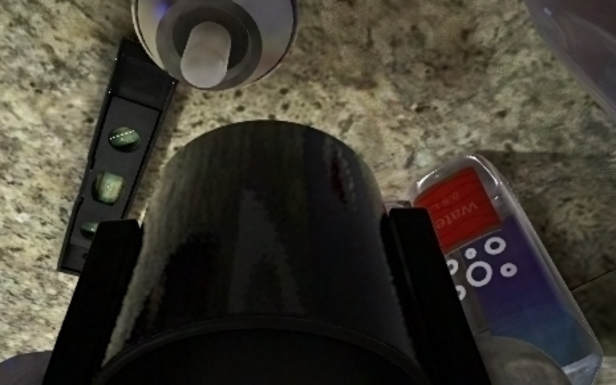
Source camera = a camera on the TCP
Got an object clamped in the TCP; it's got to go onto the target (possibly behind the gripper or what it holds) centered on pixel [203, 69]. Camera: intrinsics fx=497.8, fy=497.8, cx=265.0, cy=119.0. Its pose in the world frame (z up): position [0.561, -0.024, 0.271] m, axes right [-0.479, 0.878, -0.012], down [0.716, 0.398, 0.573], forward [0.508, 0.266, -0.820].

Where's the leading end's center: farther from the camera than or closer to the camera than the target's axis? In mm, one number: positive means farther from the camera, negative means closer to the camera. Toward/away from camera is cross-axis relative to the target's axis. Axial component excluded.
17.2

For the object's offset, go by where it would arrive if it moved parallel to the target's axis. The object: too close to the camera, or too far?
Too far

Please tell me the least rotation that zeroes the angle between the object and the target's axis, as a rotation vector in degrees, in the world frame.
[-3, 5, 0]

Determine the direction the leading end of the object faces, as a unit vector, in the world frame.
[0.09, 0.05, -0.99]

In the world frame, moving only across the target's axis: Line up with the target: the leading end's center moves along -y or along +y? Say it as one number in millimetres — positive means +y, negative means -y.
-23.9

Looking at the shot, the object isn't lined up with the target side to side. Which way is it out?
Right

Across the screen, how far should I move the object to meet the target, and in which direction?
18.9 mm to the left

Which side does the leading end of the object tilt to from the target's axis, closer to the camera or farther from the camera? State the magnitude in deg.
Farther, 6°

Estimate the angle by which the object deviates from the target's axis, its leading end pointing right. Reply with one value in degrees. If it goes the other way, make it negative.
1

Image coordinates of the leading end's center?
[266, 220]

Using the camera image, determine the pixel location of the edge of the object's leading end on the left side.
[149, 208]

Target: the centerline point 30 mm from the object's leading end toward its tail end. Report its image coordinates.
[264, 336]

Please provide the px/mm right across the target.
3.9

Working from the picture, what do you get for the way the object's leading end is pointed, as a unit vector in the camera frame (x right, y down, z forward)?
[0.01, -0.48, 0.87]

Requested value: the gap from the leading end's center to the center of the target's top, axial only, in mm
33.9 mm

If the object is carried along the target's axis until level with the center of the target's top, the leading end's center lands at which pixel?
[267, 131]

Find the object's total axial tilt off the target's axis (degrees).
6°
